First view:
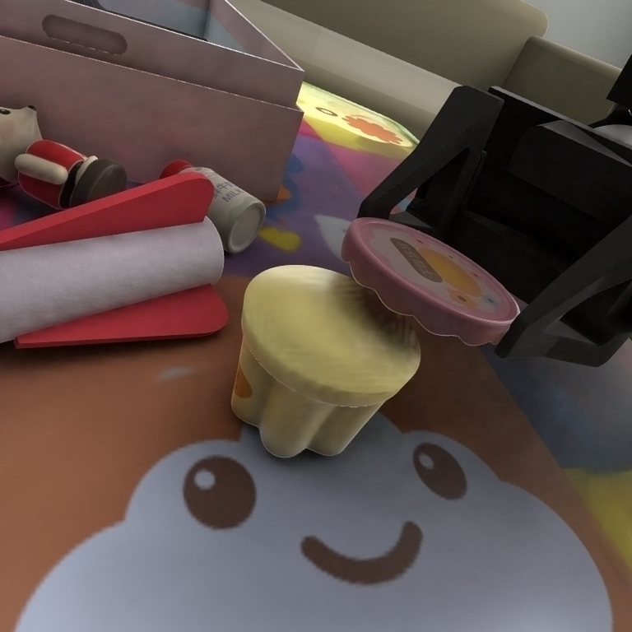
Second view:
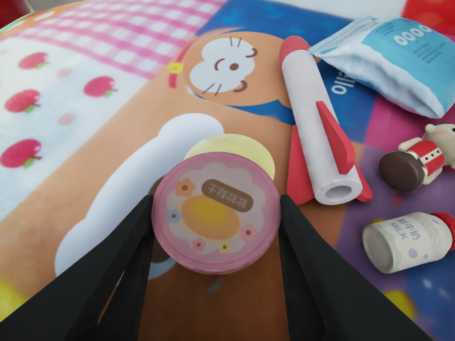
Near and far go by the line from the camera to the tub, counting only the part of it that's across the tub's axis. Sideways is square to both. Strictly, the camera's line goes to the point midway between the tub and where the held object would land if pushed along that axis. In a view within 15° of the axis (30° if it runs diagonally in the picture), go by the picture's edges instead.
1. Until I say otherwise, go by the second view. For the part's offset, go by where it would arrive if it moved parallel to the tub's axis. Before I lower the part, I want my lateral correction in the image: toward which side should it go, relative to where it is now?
The right.
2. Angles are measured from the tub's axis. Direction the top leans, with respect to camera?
Toward the camera.
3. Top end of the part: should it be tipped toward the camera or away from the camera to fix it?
away
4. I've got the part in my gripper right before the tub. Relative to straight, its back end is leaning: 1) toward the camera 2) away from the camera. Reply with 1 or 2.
1
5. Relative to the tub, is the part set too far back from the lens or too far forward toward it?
Too far forward toward the lens, 32 mm.
